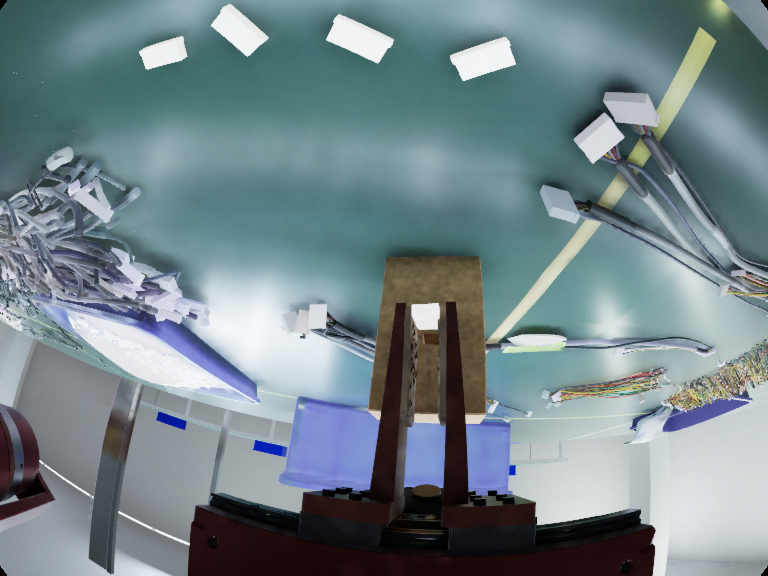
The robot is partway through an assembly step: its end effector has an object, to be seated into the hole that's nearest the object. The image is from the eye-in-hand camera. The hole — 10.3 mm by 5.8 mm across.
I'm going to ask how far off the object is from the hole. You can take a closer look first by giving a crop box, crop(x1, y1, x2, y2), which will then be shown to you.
crop(380, 270, 510, 400)
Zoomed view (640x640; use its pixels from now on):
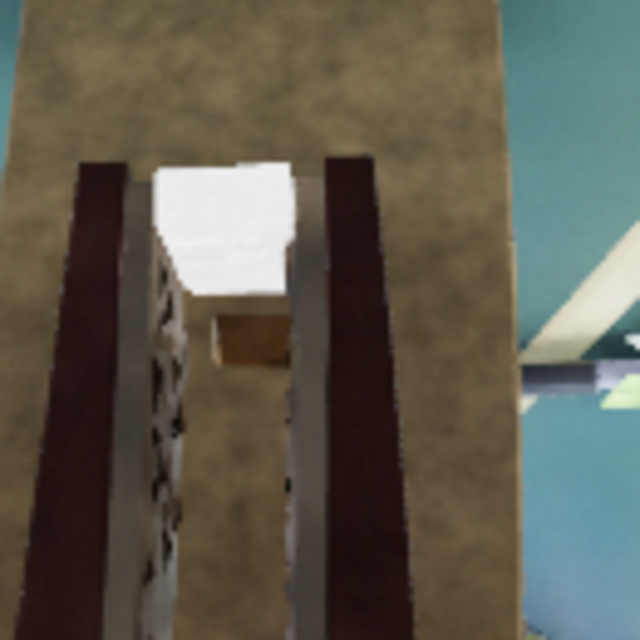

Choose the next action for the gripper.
Tilt the object's rear end 13° away from the viewer, pivoting on its leading end. Turn it 3° clockwise, as seen from its rear end. Shift the object 1.5 mm to the right and 6.1 mm away from the viewer. Then push it straight in.

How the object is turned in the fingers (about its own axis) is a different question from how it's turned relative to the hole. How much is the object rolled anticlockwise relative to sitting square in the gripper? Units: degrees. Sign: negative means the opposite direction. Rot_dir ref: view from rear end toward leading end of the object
1
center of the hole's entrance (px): (263, 340)
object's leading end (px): (240, 264)
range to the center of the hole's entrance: 16.2 cm
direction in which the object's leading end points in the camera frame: [0.19, 0.33, 0.93]
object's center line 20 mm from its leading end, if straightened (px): (227, 140)
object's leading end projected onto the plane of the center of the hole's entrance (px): (253, 398)
